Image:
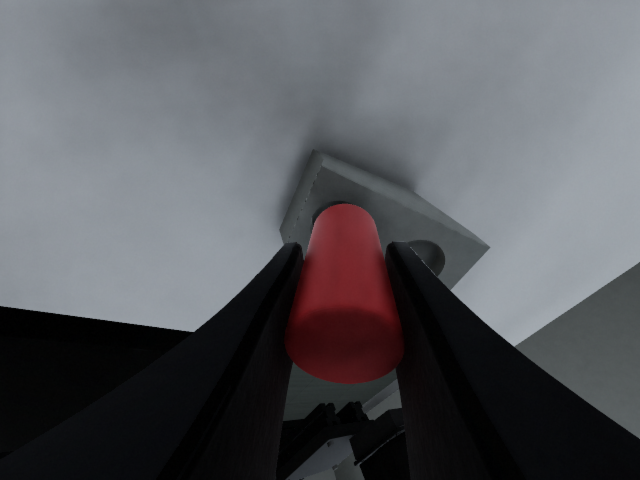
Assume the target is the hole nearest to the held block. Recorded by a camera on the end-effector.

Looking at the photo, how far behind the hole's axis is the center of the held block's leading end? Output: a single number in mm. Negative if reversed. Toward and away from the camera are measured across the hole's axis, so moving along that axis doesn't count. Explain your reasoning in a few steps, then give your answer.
Leading end at (344, 232), hole at (338, 228)
Gap along the axis ≈ 14.7 mm
Pushed straight in, it lands at (343, 220)
Its miss has a component of 7.6 px toward the viewer
Scale that way ≈ 1.83 px/mm
Offset = 7.6 / 1.83 = 4.2 mm
So: -4.2
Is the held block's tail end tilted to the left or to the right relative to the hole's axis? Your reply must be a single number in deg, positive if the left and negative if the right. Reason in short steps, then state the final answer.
Leading end at (344, 232)
50 mm back along its center line: (343, 321)
If it were straight, that would be at (347, 315)
The difference has a component of 4.5 px to the left
At about 3.92 px/mm, that's 4.5 / 3.92 = 1.1 mm
Its tail end leans asin(1.1 / 50) = 1° that way, so its leading end points to the right
So: 1
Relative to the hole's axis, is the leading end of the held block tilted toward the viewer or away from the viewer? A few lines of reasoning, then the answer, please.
Leading end at (344, 232)
50 mm back along its center line: (343, 321)
If it were straight, that would be at (347, 315)
The difference has a component of 5.9 px away from the viewer
At about 2.9 px/mm, that's 5.9 / 2.9 = 2.0 mm
Its tail end leans asin(2.0 / 50) = 2° that way, so its leading end points toward the viewer
So: toward
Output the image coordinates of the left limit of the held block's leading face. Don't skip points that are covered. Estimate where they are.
(313, 233)
